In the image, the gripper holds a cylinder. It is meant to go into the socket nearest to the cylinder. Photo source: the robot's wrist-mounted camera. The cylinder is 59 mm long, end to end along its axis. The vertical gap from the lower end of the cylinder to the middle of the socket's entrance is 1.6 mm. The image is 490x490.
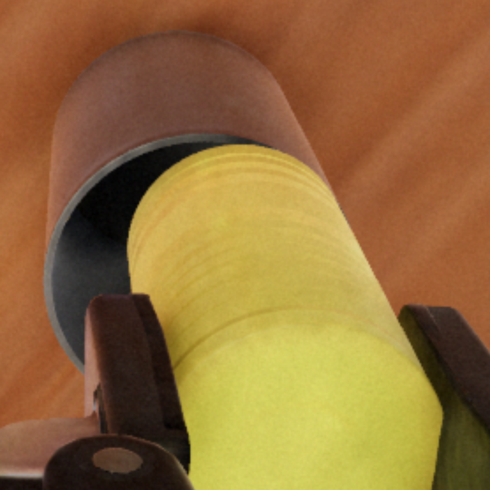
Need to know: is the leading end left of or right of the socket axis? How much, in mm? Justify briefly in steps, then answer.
Leading end at (235, 246), socket at (199, 282)
Gap along the axis ≈ 1.6 mm
Pushed straight in, it lands at (234, 241)
Its miss has a component of 43.2 px right
Scale that way ≈ 7.26 px/mm
Offset = 43.2 / 7.26 = 6.0 mm
Answer: right, 6.0 mm

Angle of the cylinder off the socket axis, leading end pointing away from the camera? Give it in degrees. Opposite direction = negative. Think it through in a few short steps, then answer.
If it were straight, the cylinder would be seen about 23° from end-on
It's seen about 22° from end-on
Its rear end leans 23 - 22 = 1° closer to the camera, so its leading end points farther from the camera
Answer: 1

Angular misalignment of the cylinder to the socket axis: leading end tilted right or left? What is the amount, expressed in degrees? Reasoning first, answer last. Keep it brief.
Leading end at (235, 246)
50 mm back along its center line: (286, 414)
If it were straight, that would be at (282, 419)
The difference has a component of 4.6 px right
At about 9.54 px/mm, that's 4.6 / 9.54 = 0.5 mm
Its rear end leans asin(0.5 / 50) = 1° that way, so its leading end points left
Answer: left, 1°

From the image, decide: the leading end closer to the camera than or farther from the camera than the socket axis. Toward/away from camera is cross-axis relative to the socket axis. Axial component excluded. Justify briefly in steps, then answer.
Leading end at (235, 246), socket at (199, 282)
Gap along the axis ≈ 1.6 mm
Pushed straight in, it lands at (234, 241)
Its miss has a component of 31.8 px closer to the camera
Scale that way ≈ 6.6 px/mm
Offset = 31.8 / 6.6 = 4.8 mm
Answer: closer

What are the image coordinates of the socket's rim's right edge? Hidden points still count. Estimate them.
(348, 248)

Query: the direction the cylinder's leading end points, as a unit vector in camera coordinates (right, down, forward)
[0.07, -0.36, 0.93]

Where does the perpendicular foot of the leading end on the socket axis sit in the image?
(200, 287)

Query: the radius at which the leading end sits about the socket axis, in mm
7.7 mm
